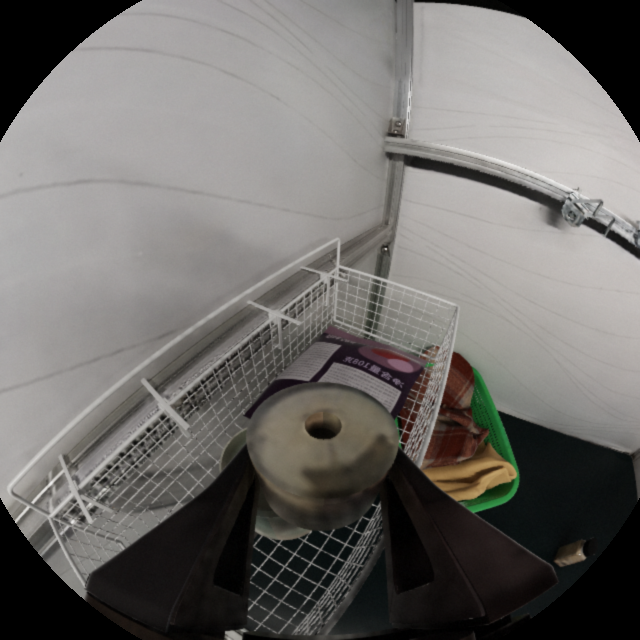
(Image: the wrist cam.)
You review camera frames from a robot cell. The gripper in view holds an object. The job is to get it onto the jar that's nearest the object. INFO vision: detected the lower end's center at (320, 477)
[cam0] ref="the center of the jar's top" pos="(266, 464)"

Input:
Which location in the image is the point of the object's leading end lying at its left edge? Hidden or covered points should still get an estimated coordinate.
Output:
(262, 486)

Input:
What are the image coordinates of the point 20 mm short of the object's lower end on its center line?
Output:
(321, 452)

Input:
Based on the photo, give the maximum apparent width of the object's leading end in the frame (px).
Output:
117

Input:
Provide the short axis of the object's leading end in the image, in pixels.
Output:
96

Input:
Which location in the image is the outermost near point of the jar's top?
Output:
(274, 511)

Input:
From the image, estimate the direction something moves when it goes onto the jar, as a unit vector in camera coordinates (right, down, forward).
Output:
[-0.03, 0.80, 0.61]

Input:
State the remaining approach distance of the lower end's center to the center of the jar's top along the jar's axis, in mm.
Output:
5.9 mm

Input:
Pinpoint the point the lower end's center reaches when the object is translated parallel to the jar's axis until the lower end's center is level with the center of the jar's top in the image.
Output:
(320, 481)

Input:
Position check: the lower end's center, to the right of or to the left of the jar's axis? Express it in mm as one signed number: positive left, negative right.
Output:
-22.2

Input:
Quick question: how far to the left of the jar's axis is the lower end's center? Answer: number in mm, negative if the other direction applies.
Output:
-22.2

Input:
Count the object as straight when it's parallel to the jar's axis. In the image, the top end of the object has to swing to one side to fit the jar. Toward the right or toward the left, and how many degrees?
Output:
Toward the left, 3°

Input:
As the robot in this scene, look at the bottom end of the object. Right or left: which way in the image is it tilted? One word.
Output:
left

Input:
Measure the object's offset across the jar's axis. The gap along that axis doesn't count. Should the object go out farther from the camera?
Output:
Yes

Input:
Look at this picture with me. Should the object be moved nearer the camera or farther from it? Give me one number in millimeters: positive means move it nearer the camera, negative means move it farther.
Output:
-13.2 mm

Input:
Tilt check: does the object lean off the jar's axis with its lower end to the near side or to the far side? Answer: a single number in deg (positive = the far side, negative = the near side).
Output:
-11

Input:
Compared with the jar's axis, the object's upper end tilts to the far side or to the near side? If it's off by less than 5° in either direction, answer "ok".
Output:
Far side
